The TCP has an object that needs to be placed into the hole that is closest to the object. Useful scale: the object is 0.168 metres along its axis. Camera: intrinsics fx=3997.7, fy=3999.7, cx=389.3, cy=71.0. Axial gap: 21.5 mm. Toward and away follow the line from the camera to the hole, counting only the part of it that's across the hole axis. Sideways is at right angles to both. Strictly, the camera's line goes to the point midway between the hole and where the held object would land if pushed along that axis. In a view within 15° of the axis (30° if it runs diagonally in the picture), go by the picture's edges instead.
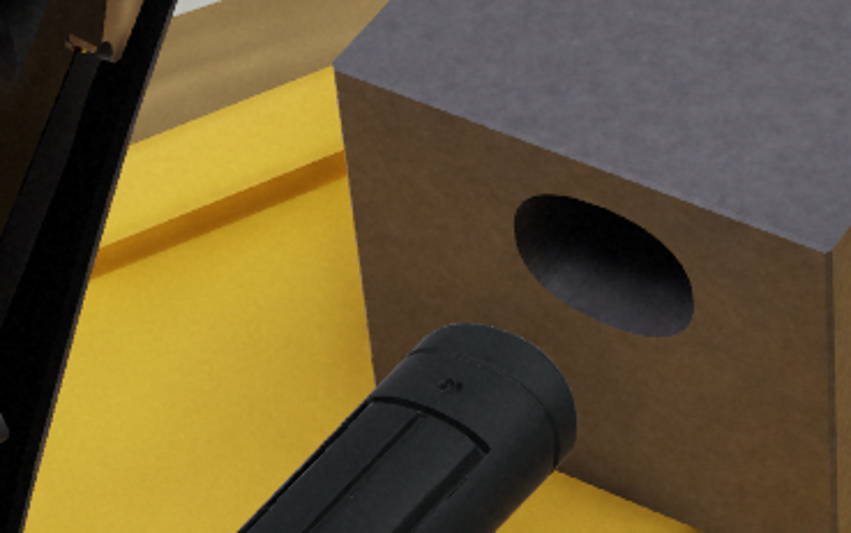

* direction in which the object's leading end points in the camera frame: [0.54, -0.48, 0.69]
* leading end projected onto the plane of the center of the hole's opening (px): (621, 246)
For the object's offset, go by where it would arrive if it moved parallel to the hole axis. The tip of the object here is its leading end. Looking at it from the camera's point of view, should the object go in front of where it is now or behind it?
behind
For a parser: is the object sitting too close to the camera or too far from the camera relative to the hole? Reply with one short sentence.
It is too close to the camera.
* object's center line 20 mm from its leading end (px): (399, 496)
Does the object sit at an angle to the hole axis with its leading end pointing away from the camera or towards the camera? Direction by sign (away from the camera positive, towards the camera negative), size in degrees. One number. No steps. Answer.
8
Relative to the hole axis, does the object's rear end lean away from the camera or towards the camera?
towards
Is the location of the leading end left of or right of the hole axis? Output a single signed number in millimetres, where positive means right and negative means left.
0.2
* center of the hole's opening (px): (602, 266)
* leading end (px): (509, 383)
